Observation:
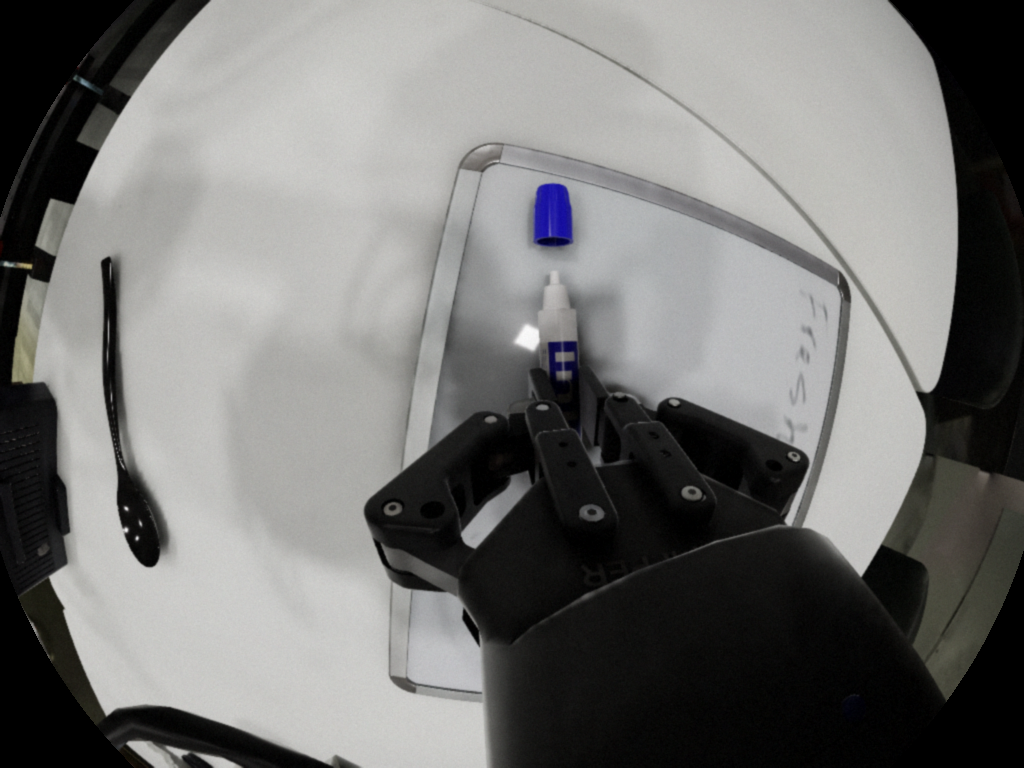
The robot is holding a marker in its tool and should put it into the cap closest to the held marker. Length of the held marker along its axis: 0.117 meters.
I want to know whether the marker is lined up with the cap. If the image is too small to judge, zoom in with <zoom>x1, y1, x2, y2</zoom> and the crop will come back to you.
<zoom>480, 220, 610, 350</zoom>
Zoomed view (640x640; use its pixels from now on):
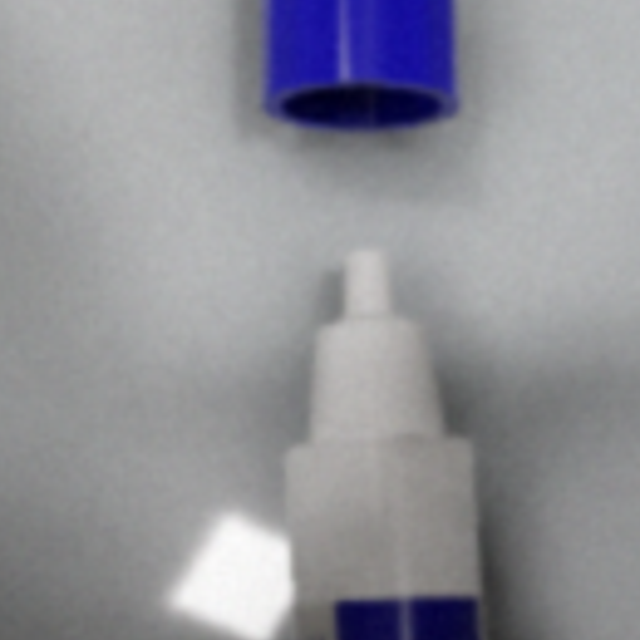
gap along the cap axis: 13.7 mm
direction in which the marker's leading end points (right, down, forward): [-0.05, -1.00, -0.07]
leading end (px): [365, 255]
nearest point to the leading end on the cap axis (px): [363, 248]
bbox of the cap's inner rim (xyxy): [280, 85, 441, 126]
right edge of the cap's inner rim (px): [442, 107]
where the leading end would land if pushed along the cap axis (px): [363, 115]

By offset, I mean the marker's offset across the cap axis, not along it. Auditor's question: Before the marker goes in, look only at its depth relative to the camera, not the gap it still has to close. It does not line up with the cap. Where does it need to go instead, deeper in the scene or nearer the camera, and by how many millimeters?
Nearer the camera, 3.1 mm

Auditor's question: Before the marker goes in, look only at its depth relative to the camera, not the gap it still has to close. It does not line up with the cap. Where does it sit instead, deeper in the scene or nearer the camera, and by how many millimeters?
Deeper in the scene, 3.1 mm
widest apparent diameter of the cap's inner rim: 161 px
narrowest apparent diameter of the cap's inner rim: 42 px

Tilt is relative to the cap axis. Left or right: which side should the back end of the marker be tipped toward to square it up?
Left
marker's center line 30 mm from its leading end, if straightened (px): [365, 573]
